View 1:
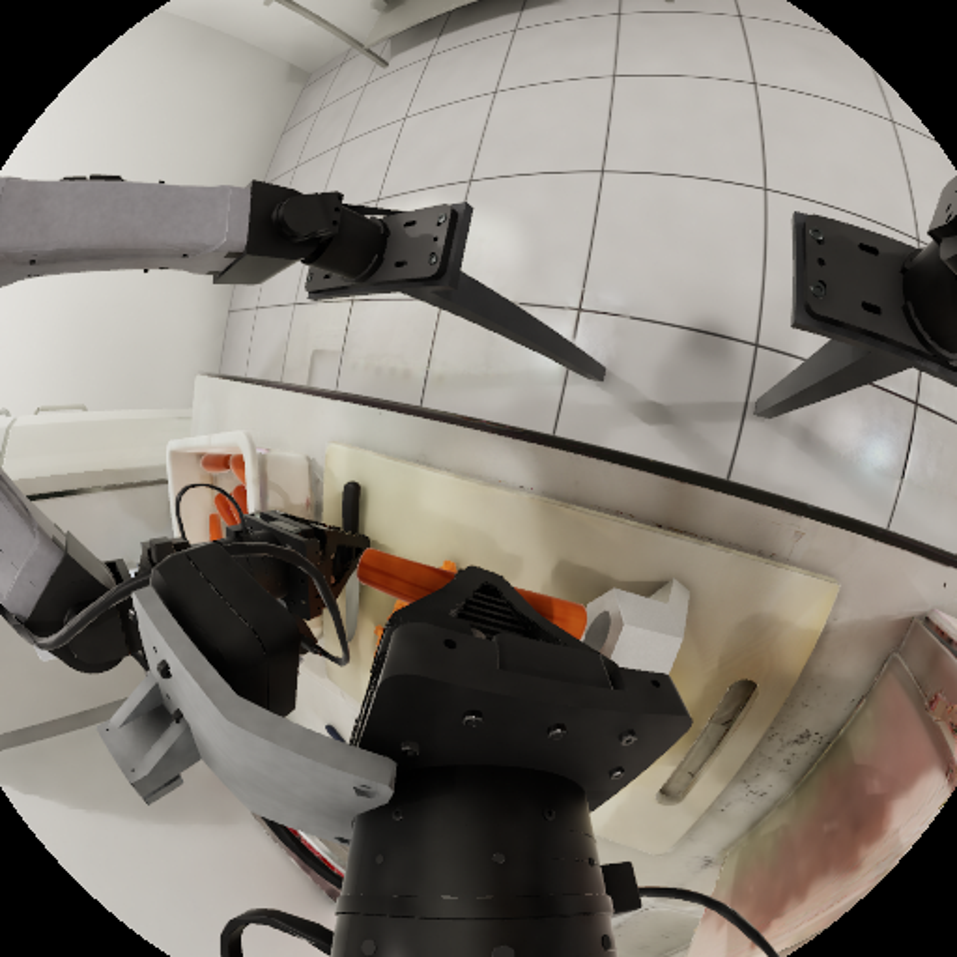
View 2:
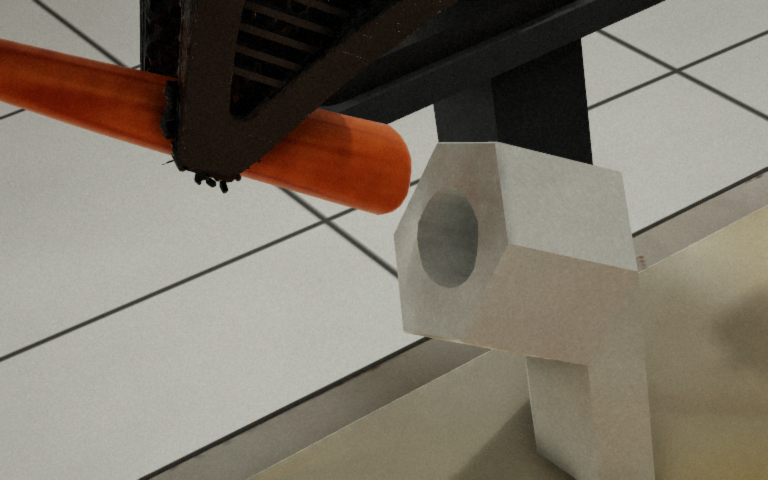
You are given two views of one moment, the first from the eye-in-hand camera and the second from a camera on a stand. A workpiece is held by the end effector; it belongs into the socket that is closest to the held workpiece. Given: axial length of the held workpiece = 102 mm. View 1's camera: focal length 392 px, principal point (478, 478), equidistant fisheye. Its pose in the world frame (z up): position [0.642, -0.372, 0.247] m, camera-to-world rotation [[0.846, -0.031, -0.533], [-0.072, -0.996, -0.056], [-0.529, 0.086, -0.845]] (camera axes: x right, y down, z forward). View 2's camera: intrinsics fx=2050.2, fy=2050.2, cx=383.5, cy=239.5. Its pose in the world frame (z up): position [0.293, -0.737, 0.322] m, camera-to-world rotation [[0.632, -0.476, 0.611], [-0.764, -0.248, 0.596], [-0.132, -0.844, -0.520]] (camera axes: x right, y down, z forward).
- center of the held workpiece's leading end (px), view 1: (577, 632)
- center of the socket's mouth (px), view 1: (595, 637)
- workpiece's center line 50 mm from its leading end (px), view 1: (474, 603)
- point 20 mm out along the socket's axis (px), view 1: (559, 627)
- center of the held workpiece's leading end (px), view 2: (393, 173)
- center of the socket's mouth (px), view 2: (448, 238)
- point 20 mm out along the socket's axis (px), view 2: (373, 223)
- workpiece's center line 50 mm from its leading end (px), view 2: (198, 122)
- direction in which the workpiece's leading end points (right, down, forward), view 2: [0.85, 0.21, 0.48]
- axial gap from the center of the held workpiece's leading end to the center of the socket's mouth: 16 mm
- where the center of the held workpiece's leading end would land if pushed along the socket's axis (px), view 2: (452, 186)
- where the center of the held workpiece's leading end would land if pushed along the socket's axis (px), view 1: (606, 640)

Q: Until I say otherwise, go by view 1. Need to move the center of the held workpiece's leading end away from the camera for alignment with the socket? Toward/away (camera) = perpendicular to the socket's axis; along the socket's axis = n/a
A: yes

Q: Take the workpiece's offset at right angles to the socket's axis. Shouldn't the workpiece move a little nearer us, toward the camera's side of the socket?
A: No

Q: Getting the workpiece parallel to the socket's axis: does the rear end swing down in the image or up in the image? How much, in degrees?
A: up, 1°

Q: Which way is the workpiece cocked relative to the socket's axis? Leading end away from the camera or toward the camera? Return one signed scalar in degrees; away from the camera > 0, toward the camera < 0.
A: +1

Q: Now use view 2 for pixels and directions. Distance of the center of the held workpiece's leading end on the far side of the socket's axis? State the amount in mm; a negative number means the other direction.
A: +3

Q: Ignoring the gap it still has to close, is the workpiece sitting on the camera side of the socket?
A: No
